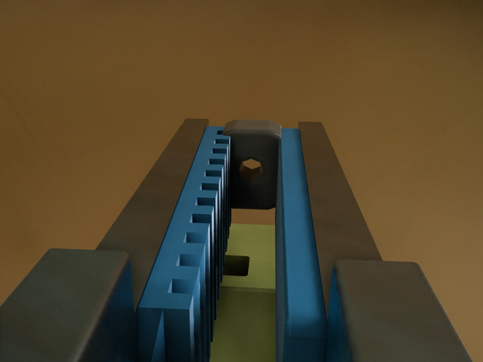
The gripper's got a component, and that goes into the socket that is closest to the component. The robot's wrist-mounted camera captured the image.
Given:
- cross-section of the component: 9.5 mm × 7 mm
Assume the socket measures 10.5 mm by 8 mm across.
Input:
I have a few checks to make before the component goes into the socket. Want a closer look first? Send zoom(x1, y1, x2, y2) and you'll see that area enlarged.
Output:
zoom(150, 40, 390, 280)
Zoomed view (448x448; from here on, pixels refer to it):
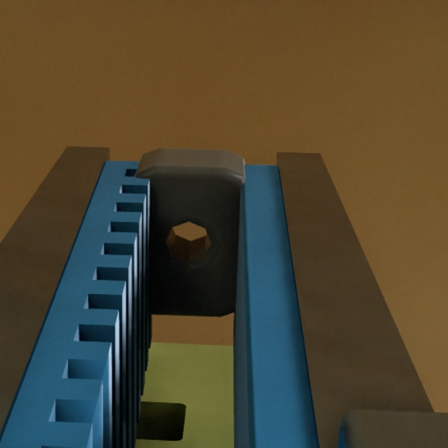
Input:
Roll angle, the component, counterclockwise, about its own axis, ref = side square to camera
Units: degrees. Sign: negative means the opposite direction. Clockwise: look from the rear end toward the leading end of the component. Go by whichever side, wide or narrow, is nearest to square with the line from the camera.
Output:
-2
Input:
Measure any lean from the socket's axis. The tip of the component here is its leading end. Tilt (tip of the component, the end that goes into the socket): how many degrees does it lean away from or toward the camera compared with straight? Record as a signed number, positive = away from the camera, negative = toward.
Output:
5°
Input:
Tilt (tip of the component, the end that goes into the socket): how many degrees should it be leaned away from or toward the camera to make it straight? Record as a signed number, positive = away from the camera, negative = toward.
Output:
-5°
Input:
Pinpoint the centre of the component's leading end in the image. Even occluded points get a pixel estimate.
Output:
[188, 302]
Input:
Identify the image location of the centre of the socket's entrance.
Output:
[124, 418]
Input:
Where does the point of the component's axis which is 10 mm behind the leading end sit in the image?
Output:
[190, 187]
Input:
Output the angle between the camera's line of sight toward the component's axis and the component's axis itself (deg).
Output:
68
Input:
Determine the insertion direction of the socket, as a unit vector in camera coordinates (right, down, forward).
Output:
[-0.03, 0.96, 0.26]
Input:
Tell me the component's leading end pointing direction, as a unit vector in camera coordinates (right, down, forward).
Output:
[-0.02, 0.94, 0.35]
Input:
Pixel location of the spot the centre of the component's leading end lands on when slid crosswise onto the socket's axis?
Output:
[126, 301]
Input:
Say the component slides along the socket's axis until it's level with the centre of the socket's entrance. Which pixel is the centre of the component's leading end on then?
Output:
[184, 419]
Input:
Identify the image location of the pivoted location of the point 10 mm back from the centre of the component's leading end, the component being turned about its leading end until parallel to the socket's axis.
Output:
[192, 185]
